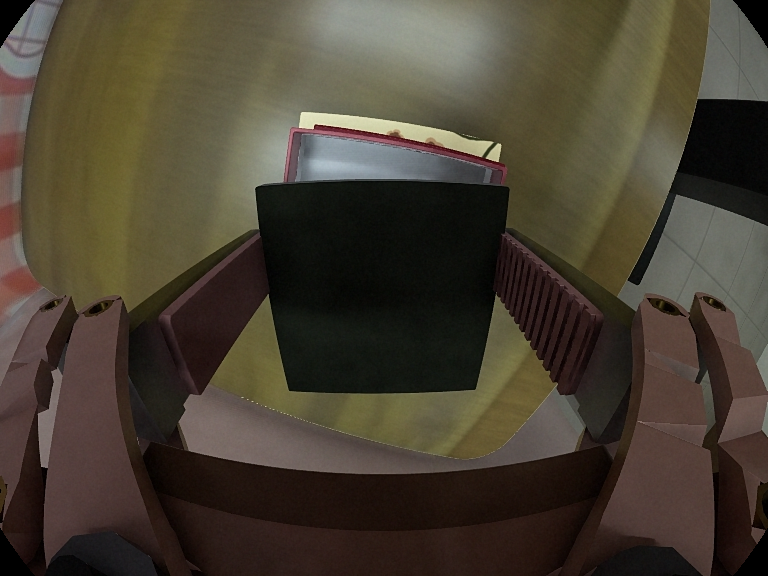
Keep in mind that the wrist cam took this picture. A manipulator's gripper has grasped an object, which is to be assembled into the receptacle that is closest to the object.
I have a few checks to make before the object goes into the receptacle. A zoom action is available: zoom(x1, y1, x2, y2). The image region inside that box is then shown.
zoom(220, 70, 630, 480)
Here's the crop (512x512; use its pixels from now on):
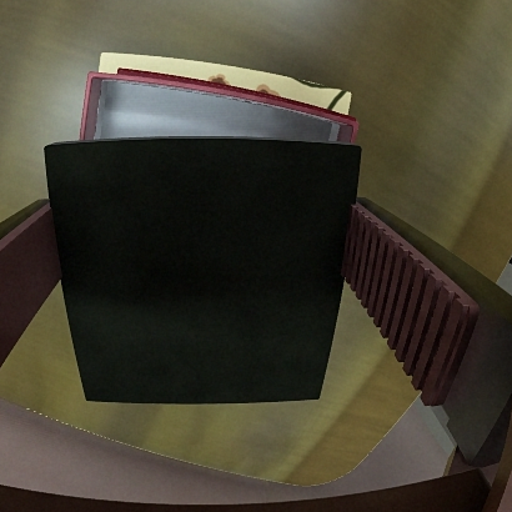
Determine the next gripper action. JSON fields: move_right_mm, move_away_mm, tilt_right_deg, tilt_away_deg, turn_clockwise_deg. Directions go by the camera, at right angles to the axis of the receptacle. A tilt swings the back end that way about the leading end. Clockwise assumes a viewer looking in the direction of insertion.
{"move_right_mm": -0.1, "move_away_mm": -10.8, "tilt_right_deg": 0, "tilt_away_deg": -1, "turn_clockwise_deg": 10}
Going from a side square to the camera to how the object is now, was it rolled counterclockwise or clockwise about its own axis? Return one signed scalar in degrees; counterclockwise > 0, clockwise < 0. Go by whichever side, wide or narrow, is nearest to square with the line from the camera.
-1.4
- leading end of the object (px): (202, 281)
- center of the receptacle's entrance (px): (201, 229)
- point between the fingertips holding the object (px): (202, 220)
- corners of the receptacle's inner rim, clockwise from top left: (91, 75), (355, 125), (288, 354), (71, 322)
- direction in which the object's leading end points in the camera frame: [-0.02, -0.43, 0.90]
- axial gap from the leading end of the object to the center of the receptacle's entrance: 14.9 mm
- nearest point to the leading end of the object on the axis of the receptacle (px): (202, 245)
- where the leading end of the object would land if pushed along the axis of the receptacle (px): (202, 261)
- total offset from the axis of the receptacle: 10.8 mm
